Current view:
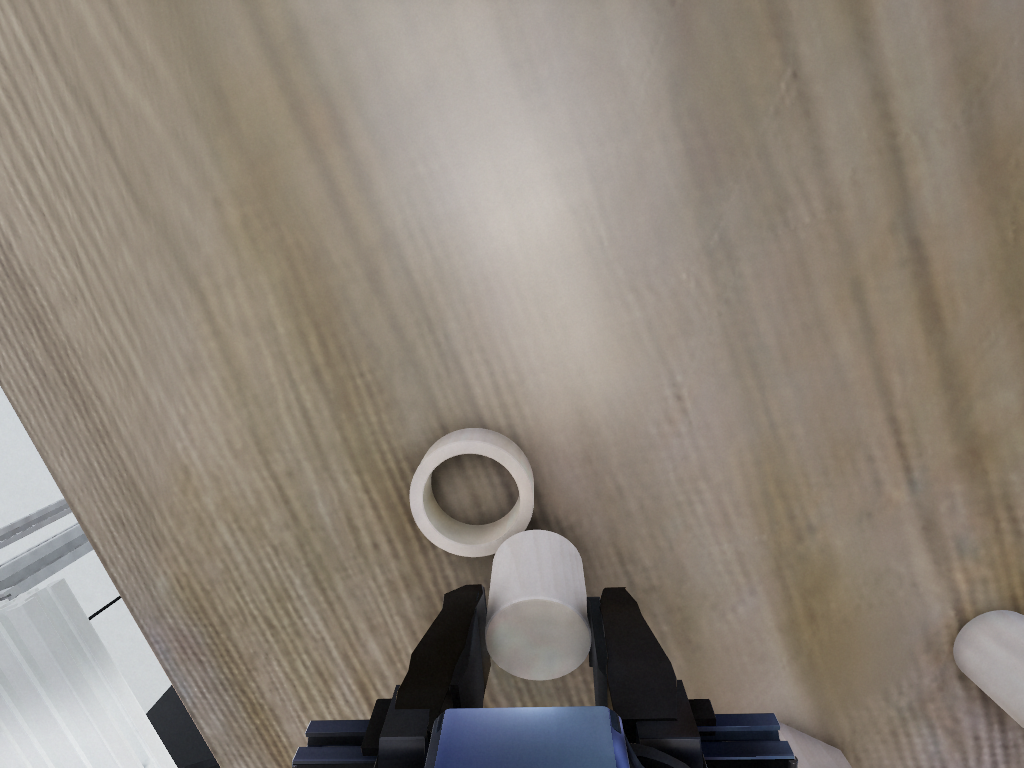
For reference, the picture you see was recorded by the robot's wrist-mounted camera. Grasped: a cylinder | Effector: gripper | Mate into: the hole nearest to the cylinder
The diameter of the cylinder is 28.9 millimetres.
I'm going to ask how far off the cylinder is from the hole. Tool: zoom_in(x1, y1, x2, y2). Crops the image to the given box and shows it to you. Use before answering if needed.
zoom_in(390, 428, 730, 768)
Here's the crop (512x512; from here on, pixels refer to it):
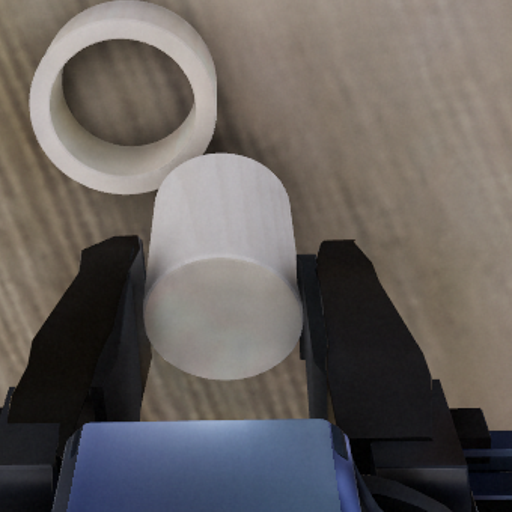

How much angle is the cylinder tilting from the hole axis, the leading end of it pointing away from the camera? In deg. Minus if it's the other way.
-8

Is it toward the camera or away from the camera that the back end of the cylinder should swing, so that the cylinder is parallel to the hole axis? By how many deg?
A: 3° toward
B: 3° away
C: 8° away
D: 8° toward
D

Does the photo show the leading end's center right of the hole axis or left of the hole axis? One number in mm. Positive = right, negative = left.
23.7

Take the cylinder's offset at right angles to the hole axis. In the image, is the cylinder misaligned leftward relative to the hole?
No

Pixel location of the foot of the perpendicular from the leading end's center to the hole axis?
(119, 121)

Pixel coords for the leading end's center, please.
(222, 210)

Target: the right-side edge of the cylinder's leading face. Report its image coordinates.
(289, 217)

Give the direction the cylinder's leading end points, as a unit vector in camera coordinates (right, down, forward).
[0.04, -0.33, 0.94]

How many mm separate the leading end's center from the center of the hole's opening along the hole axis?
5.9 mm

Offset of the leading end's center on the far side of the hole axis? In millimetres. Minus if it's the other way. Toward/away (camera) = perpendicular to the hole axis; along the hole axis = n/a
17.6

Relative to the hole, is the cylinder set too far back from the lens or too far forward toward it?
Too far back from the lens, 17.6 mm.

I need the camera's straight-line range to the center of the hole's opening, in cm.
17.7 cm

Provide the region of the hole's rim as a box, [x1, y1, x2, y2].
[49, 40, 195, 177]

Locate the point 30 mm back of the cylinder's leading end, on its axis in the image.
(222, 320)

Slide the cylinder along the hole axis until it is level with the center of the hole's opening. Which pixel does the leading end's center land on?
(221, 195)
